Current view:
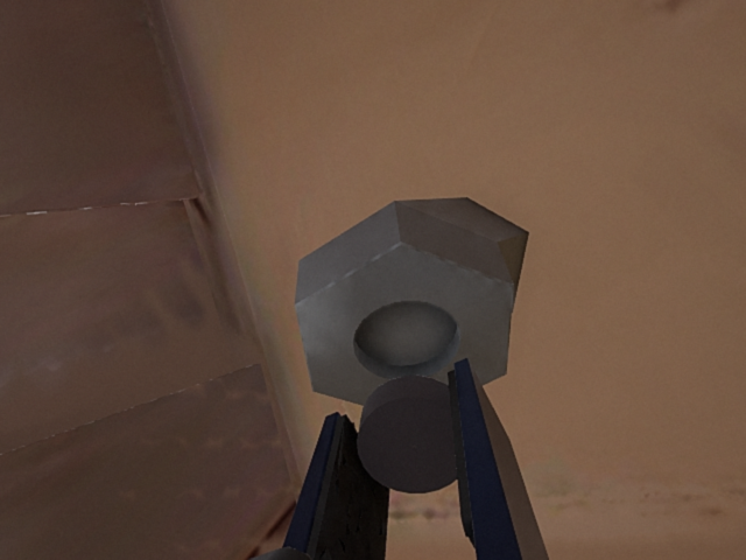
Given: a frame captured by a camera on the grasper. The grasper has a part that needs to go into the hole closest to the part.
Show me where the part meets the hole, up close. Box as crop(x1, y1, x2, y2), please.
crop(300, 220, 560, 480)
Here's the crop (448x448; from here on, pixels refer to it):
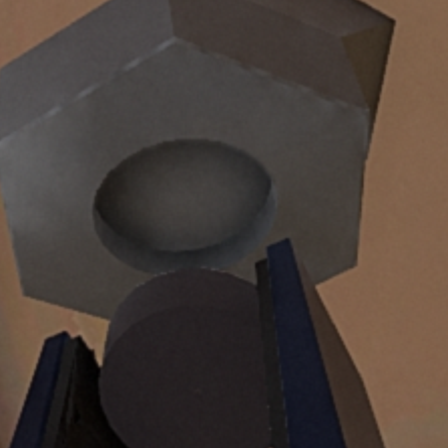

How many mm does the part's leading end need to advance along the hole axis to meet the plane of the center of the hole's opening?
30 mm

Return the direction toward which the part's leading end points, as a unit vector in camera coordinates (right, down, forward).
[0.07, -0.35, 0.93]

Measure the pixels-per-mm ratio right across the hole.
5.8

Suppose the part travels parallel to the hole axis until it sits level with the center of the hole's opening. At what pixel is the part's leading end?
(181, 211)

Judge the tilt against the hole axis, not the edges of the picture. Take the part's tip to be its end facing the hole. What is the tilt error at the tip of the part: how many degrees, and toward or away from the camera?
17° away from the camera

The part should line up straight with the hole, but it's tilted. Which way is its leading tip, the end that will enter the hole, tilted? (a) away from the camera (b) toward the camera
a

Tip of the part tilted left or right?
Right

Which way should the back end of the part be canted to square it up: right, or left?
It should be canted right.

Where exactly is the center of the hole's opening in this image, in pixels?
(185, 211)

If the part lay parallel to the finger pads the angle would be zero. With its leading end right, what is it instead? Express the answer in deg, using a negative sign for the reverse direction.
0

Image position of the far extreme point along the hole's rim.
(193, 276)

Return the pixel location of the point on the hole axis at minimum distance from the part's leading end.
(203, 347)

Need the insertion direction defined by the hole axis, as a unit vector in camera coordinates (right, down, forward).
[-0.04, -0.60, 0.80]

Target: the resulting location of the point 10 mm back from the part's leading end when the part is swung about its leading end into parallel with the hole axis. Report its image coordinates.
(205, 404)
